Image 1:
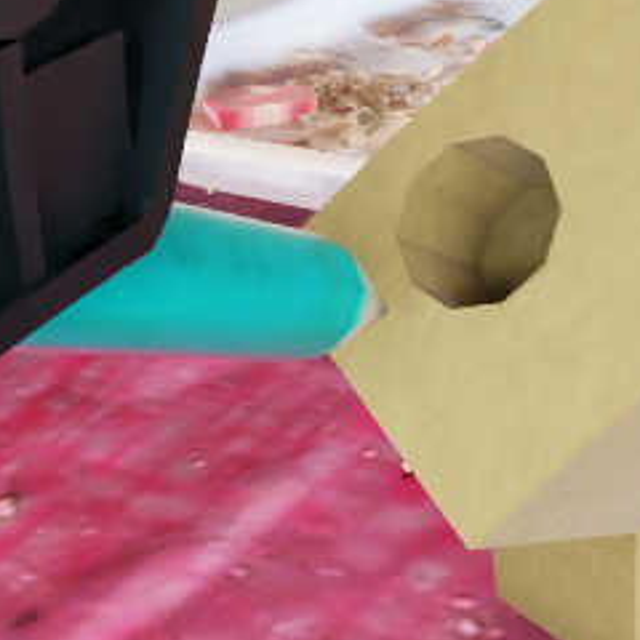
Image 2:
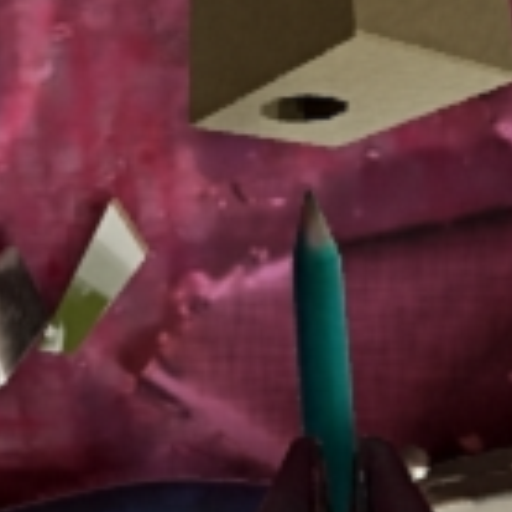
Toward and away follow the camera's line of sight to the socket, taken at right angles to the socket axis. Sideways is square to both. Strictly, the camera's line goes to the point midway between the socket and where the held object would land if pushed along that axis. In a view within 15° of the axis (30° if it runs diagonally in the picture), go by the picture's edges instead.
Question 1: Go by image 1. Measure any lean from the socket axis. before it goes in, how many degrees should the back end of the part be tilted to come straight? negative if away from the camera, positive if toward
-2°
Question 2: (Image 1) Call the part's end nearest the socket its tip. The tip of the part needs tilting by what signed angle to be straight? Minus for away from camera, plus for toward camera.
+2°
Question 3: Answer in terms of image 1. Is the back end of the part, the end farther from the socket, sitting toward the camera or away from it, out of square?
Toward the camera
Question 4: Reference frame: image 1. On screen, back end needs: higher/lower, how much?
Higher, 3°
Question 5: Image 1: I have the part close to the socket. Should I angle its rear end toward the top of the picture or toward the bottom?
Top
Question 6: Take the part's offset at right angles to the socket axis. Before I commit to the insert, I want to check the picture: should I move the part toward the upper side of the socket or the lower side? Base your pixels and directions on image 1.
Move it toward the upper side in the picture.
